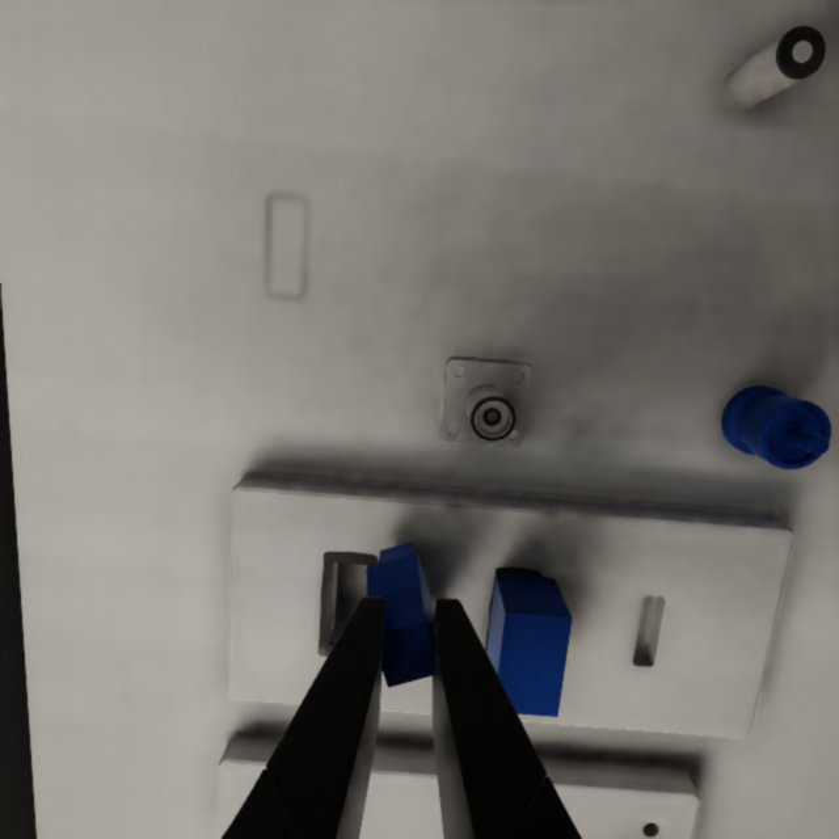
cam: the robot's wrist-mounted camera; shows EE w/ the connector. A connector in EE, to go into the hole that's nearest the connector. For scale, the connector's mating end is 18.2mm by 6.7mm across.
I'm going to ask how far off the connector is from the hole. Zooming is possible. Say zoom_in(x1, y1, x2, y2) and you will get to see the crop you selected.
zoom_in(280, 470, 530, 720)
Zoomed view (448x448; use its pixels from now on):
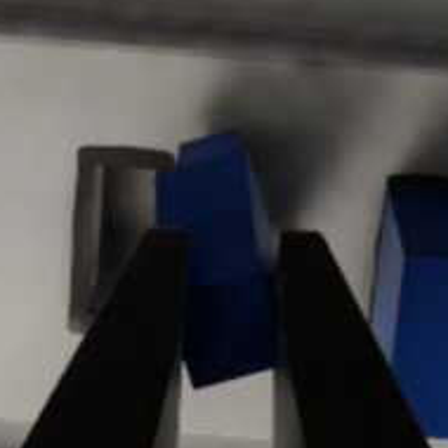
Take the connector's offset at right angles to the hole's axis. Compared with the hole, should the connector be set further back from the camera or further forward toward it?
Further back
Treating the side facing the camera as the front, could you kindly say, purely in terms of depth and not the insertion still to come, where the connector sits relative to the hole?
In front of it
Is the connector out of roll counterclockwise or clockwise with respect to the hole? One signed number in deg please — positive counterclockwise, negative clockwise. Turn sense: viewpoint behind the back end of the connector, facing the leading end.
21
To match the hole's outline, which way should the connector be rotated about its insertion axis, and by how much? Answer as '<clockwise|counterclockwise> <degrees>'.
clockwise 21
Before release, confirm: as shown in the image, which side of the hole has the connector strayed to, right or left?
Right
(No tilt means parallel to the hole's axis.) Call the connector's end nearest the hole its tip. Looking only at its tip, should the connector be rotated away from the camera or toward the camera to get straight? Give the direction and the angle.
Toward the camera, 3°
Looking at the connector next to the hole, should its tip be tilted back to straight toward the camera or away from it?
Its tip should be tilted back toward the camera.
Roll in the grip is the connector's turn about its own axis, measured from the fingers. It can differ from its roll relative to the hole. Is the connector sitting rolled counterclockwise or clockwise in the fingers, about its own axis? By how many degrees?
19 deg counterclockwise
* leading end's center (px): (230, 208)
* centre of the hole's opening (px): (121, 243)
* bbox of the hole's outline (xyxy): [85, 164, 157, 319]
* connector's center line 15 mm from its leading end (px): (228, 273)
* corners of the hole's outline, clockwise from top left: (93, 164), (157, 169), (147, 319), (85, 314)
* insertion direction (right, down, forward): [0.01, -0.22, 0.98]
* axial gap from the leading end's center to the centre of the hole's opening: 0.32 cm
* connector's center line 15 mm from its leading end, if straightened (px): (226, 279)
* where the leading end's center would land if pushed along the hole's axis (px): (231, 195)
